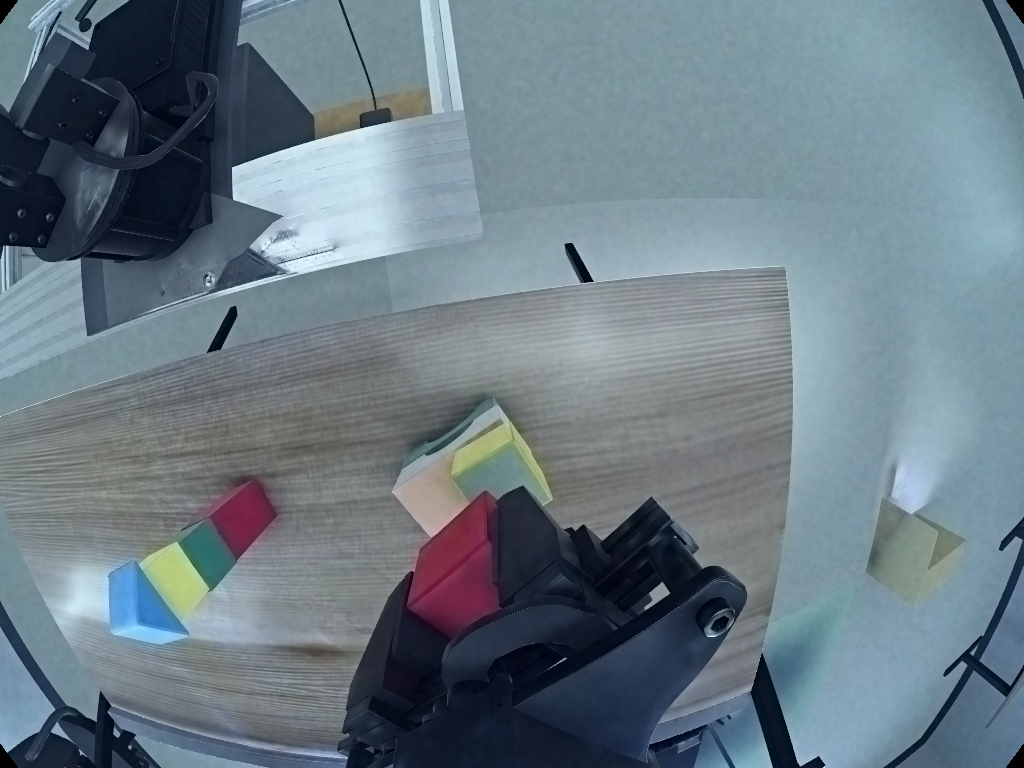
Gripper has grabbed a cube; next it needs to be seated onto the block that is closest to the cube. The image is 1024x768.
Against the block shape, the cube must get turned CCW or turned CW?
CW

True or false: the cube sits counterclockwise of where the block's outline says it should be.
True.

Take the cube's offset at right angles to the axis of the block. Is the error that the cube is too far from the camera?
Yes

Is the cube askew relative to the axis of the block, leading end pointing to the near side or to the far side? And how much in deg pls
0 deg
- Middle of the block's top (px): (502, 489)
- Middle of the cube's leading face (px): (484, 547)
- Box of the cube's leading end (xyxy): [418, 487, 550, 598]
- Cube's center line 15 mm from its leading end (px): (485, 574)
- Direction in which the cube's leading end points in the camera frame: [-0.07, -0.17, 0.98]
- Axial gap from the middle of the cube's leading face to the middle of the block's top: 33.1 mm
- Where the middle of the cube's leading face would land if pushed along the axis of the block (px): (483, 503)
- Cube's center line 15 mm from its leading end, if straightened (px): (485, 574)
